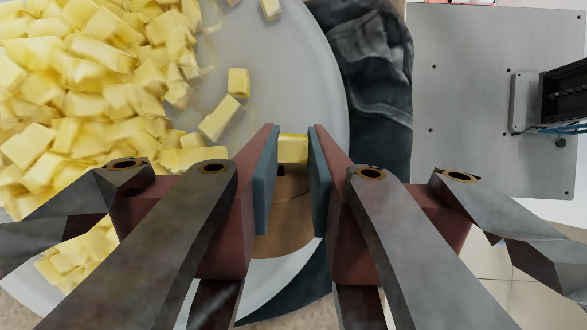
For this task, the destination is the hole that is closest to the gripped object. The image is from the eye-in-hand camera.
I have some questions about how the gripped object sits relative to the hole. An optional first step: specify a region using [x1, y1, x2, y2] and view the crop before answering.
[210, 100, 370, 260]
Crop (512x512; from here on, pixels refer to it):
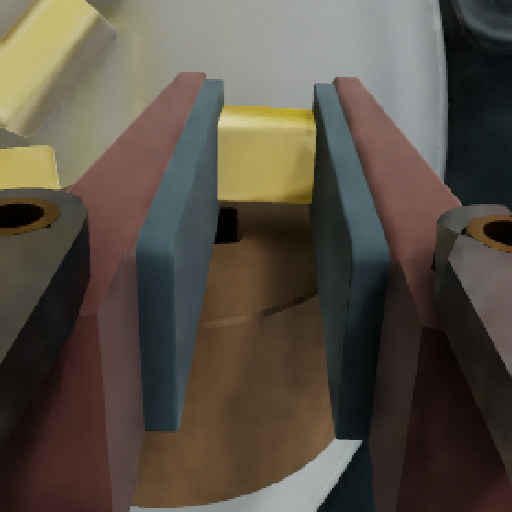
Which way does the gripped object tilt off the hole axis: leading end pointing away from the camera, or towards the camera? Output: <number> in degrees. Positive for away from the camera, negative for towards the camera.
-0.5
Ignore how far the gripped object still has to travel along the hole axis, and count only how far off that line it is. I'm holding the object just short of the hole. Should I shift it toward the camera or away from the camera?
I should shift it away from the camera.
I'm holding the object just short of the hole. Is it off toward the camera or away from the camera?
It's off toward the camera.
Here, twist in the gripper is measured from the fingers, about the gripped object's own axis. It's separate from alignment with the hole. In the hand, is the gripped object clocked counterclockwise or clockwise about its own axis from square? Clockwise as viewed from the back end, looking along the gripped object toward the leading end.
Counterclockwise
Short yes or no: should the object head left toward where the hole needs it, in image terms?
Yes
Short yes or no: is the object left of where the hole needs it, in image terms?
No
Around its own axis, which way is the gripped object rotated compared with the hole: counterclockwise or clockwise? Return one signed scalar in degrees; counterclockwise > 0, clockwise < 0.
-0.5
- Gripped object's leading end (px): [258, 188]
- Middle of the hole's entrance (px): [176, 227]
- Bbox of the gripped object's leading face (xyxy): [196, 172, 326, 206]
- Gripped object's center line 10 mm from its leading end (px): [263, 127]
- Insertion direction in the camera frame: [0.00, 0.92, 0.39]
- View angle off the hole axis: 65.8°
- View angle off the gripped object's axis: 69.7°
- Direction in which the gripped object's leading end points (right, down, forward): [-0.08, 0.93, 0.37]
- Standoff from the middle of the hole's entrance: 8 mm
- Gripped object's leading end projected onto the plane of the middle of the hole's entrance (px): [259, 236]
